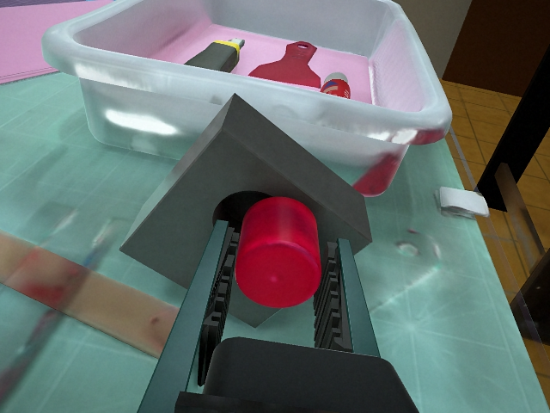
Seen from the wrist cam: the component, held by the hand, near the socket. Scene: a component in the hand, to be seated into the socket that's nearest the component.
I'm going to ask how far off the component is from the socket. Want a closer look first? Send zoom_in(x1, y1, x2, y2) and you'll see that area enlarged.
zoom_in(130, 120, 400, 390)
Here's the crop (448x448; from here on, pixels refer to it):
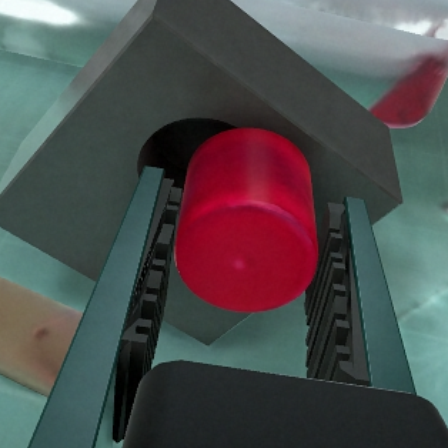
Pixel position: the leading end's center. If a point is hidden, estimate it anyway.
(248, 179)
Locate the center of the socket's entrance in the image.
(202, 171)
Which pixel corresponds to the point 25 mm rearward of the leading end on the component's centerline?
(243, 251)
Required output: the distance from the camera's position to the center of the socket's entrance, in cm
16.2 cm
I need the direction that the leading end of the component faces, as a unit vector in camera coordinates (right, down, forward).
[0.05, -0.54, 0.84]
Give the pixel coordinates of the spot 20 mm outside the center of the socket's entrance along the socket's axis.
(191, 230)
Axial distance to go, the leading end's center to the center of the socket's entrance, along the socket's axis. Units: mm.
1.8 mm
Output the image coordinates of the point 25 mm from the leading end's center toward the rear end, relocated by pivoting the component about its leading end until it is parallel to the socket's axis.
(241, 257)
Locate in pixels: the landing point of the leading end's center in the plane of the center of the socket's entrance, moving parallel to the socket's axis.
(248, 174)
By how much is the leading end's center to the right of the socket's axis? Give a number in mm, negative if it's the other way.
+10.9
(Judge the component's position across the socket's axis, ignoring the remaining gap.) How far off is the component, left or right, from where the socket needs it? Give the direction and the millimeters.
10.9 mm right
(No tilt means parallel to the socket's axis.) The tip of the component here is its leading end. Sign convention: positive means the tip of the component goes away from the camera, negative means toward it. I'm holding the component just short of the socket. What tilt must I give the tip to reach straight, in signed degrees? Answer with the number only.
-4
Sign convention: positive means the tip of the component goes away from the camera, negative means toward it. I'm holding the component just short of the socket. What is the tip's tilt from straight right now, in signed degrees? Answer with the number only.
4
